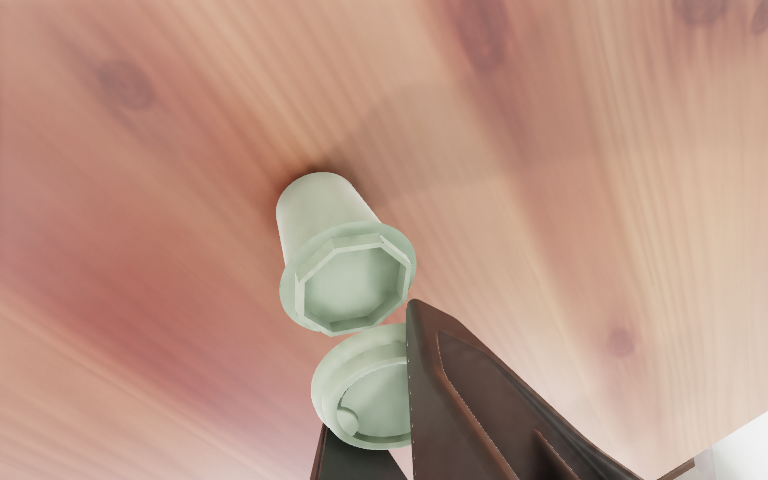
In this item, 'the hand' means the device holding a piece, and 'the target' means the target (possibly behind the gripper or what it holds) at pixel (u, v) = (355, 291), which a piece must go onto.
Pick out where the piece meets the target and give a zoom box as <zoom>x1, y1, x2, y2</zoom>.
<zoom>230, 160, 540, 470</zoom>
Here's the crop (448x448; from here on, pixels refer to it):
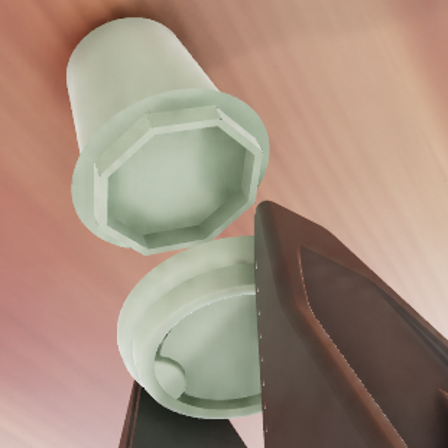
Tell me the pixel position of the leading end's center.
(232, 319)
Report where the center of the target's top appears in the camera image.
(181, 190)
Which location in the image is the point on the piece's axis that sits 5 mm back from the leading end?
(238, 344)
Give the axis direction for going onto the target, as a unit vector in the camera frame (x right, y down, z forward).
[-0.33, -0.58, 0.75]
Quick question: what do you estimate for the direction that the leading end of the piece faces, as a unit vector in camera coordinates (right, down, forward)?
[-0.17, -0.58, 0.80]
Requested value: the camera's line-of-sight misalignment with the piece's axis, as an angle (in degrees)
50°
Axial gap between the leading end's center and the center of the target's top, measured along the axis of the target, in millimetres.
22.1 mm
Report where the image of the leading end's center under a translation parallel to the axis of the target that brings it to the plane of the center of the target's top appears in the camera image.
(189, 224)
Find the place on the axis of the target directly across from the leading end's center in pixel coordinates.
(224, 285)
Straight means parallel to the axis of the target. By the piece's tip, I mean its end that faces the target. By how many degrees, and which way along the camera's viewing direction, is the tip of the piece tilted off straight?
4° away from the camera
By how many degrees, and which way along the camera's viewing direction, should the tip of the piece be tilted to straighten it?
4° toward the camera
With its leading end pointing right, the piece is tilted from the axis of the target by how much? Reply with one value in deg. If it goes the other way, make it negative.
8
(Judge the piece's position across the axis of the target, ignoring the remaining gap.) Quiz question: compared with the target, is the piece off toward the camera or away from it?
Away from it
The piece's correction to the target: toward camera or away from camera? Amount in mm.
Toward camera, 8.5 mm.
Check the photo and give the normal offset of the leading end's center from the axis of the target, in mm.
8.6 mm
